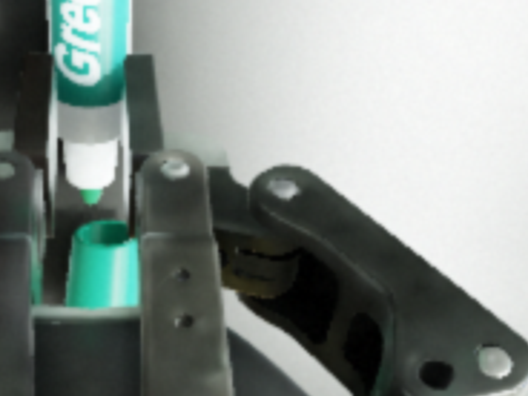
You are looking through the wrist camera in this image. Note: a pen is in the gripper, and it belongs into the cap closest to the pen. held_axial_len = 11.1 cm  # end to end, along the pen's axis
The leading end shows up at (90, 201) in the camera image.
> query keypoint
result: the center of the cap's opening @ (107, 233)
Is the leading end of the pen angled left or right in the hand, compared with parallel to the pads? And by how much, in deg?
0°
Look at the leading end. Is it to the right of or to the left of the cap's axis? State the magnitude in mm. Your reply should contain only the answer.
4 mm left
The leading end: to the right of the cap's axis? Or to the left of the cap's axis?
Left
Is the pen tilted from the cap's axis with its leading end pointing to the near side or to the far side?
Far side
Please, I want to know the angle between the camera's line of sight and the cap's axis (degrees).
65
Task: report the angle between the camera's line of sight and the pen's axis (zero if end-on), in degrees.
55
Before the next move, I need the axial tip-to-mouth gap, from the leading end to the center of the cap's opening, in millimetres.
7
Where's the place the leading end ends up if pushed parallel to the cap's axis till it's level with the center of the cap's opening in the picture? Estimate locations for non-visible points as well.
(90, 227)
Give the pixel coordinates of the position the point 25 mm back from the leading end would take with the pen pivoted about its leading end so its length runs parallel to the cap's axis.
(90, 102)
